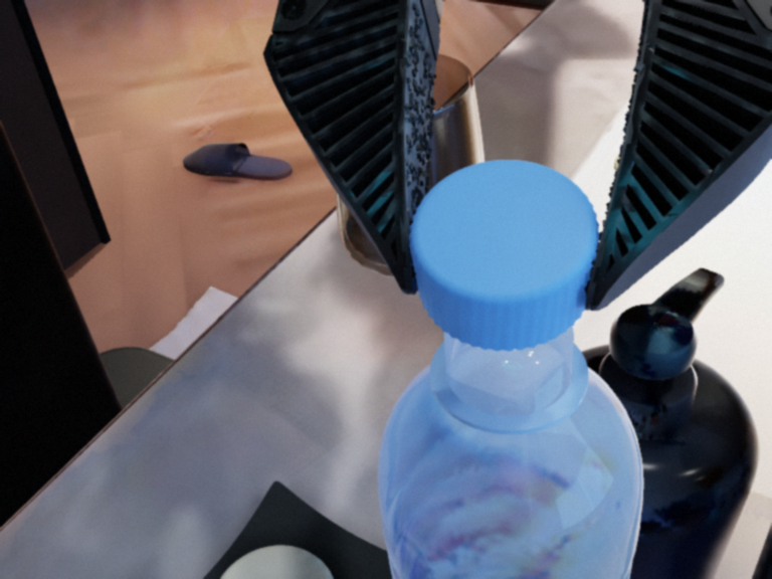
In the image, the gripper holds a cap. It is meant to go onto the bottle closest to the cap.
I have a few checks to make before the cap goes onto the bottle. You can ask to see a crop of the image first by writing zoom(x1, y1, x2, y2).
zoom(280, 160, 660, 540)
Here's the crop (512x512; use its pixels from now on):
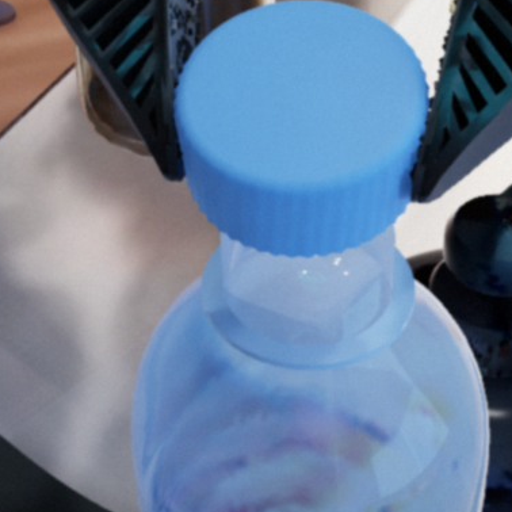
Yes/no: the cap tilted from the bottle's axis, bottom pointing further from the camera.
Yes
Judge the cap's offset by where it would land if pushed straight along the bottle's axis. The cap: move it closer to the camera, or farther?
Farther
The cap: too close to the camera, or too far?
Too close
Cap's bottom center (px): (302, 156)
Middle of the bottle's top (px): (307, 233)
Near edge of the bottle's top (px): (307, 296)
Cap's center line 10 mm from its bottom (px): (299, 108)
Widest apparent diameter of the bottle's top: 176 px
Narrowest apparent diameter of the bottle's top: 118 px
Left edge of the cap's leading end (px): (184, 158)
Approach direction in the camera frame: [0.09, 0.76, 0.64]
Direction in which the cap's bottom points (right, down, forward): [0.14, 0.58, 0.80]
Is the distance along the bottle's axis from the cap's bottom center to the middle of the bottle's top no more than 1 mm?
No
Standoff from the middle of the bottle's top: 21.6 mm
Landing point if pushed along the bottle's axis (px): (302, 276)
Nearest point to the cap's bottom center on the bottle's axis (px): (307, 115)
